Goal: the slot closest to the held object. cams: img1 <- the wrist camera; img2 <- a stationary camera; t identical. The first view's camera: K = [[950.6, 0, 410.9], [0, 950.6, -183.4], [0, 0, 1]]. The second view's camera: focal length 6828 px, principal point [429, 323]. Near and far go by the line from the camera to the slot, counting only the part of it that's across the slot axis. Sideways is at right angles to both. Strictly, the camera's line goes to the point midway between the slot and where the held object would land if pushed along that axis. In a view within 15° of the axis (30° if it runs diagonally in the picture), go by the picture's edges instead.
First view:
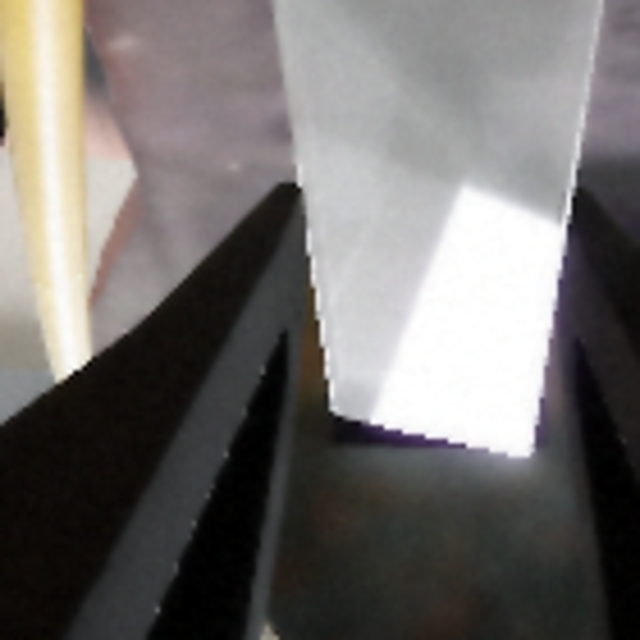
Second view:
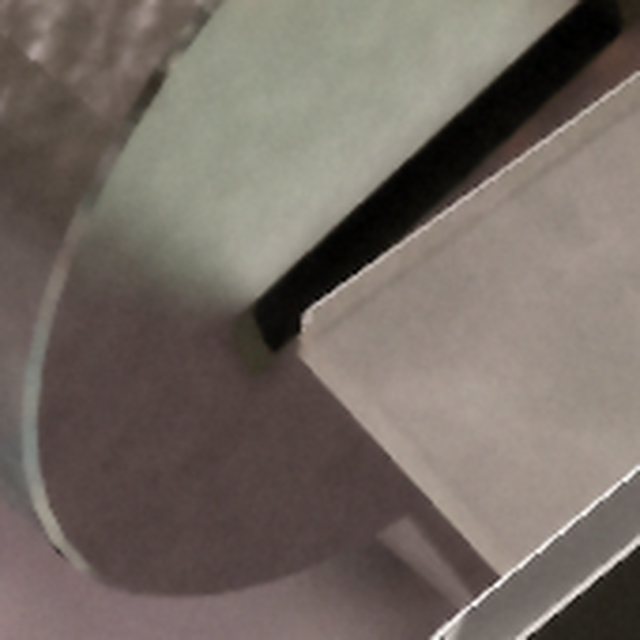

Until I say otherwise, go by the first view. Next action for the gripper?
Swing the held object's rear end 5° left and 11° down in the image, pivoting on its leading end. Twist it 9° counterclockwise, as seen from its rear end. Then push it straight in.
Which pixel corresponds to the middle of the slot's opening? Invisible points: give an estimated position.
[433, 421]
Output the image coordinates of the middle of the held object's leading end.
[432, 418]
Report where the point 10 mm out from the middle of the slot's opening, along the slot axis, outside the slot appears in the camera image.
[428, 407]
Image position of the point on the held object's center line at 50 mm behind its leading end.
[433, 239]
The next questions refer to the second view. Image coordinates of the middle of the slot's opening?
[440, 166]
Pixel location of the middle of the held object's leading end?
[479, 199]
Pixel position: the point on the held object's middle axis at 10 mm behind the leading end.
[587, 315]
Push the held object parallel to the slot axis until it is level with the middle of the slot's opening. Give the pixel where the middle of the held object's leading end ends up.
[437, 165]
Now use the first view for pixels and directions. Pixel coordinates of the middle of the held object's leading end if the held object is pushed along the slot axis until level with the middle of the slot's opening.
[434, 423]
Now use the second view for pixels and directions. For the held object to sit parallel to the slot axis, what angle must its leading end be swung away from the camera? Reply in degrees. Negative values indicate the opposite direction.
10
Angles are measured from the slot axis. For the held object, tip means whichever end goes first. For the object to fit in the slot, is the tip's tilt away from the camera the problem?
No
